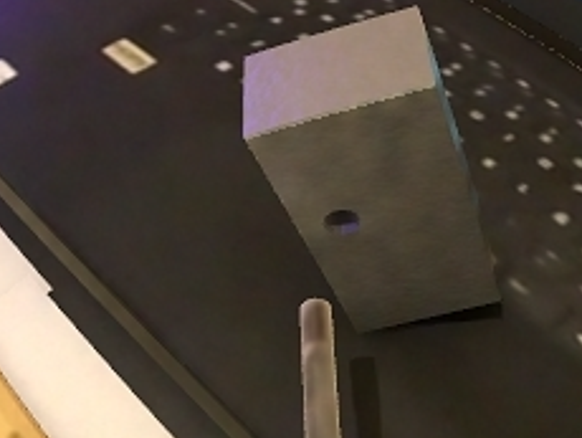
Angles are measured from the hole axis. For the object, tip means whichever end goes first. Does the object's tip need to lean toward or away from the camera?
It needs to lean toward the camera.
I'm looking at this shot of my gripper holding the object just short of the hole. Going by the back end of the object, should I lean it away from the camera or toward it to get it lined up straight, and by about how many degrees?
Away from the camera, 5°
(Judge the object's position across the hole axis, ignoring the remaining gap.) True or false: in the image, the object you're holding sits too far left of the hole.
True
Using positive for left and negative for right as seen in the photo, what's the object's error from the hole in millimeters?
+9 mm
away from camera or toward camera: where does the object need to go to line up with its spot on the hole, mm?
away from camera, 3 mm
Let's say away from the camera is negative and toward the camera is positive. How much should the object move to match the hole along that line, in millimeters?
-3 mm
